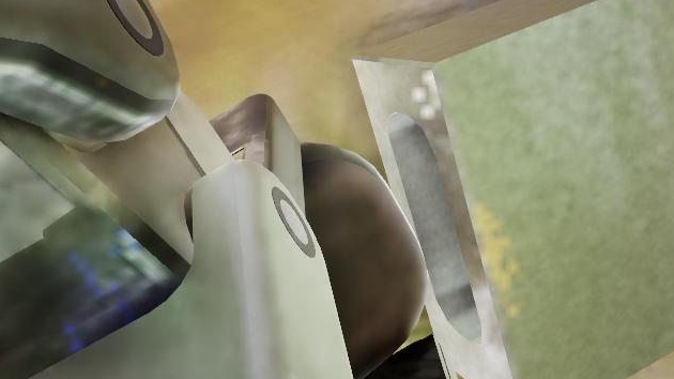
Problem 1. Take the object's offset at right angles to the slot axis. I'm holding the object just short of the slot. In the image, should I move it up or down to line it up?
down

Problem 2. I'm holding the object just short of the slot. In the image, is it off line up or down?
up

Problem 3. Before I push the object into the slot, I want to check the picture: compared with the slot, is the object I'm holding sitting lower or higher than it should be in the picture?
higher

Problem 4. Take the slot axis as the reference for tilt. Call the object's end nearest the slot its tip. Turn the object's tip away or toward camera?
away

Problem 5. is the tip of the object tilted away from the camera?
no

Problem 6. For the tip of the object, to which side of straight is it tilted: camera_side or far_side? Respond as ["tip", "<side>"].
["tip", "camera_side"]

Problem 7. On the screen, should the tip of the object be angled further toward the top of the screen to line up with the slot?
No
